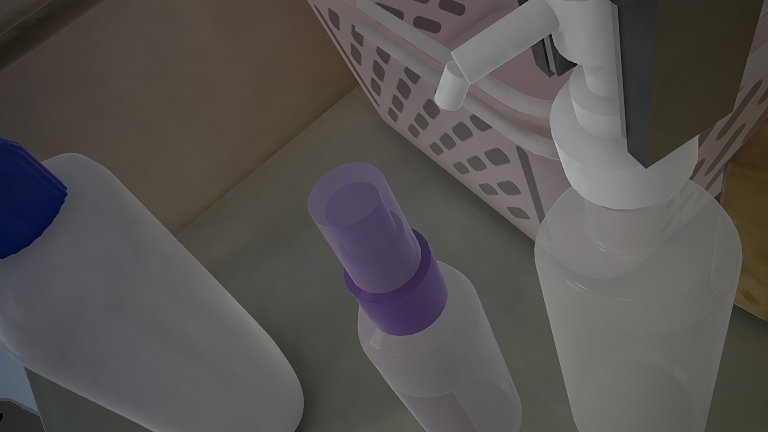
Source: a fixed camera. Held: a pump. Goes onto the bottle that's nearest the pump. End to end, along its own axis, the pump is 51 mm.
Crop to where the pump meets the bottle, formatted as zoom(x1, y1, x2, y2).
zoom(408, 0, 768, 360)
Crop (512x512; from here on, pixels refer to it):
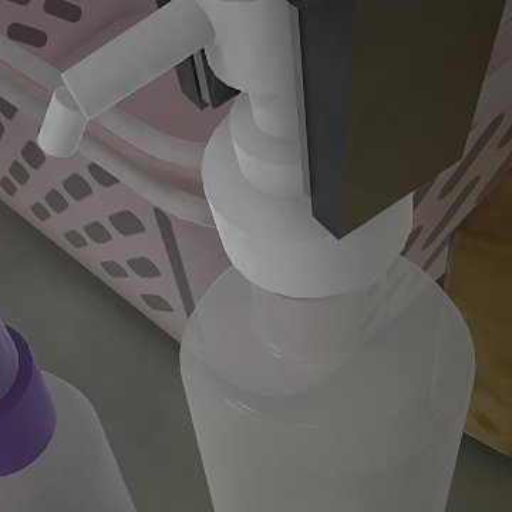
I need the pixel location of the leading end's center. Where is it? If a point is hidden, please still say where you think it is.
x=313, y=220
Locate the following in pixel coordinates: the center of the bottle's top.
x=317, y=305
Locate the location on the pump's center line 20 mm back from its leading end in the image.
x=292, y=136
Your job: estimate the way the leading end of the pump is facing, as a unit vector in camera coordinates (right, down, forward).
[0.45, 0.43, 0.79]
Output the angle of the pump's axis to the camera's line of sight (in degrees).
32
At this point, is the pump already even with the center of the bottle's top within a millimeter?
no
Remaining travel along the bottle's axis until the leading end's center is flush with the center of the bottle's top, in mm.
19.3 mm
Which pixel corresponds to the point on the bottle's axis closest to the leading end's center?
x=315, y=223
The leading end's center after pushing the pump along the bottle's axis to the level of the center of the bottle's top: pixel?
x=315, y=302
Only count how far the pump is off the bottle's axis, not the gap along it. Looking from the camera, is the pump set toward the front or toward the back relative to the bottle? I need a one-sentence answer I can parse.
It is set toward the back.
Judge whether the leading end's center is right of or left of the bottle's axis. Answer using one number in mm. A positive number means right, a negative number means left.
-0.3
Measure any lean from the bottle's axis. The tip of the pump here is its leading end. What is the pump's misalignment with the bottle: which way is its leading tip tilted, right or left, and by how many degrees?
Right, 6 degrees
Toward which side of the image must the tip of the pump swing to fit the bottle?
Left
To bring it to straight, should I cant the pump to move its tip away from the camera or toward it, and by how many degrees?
Tip toward the camera, 11°
